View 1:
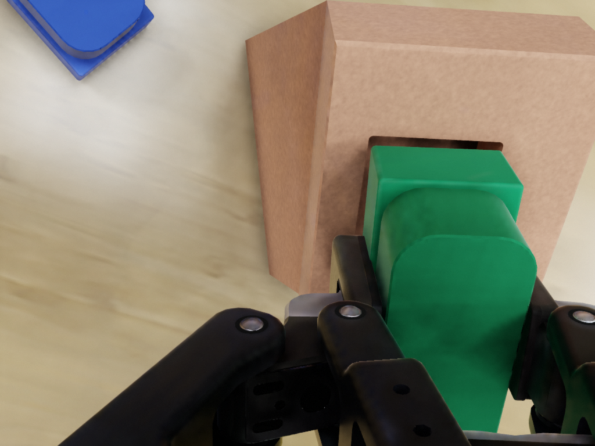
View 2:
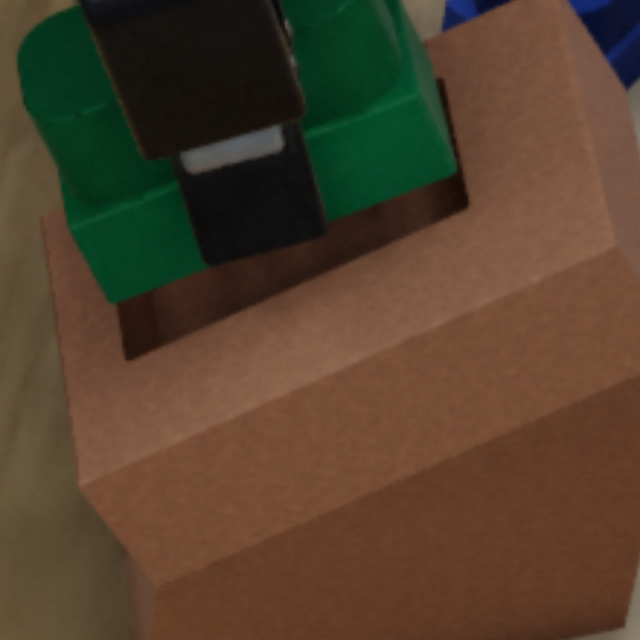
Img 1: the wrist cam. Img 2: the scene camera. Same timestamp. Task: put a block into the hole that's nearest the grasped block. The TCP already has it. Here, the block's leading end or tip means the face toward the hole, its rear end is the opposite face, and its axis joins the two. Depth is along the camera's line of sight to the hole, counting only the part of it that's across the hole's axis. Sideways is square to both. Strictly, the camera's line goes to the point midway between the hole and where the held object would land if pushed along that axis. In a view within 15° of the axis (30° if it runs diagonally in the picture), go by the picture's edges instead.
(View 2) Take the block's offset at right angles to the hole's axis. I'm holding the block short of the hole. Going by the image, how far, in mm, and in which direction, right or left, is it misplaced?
1.8 mm, right

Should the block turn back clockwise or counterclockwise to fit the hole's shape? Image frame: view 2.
clockwise

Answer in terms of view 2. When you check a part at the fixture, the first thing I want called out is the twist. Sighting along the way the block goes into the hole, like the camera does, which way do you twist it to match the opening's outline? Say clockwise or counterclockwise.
clockwise

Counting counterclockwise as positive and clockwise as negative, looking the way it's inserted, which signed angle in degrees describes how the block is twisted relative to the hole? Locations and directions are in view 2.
2°

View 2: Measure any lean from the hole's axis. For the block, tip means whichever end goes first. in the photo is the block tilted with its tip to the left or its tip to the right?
left

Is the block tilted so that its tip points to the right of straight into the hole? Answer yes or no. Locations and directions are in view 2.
no
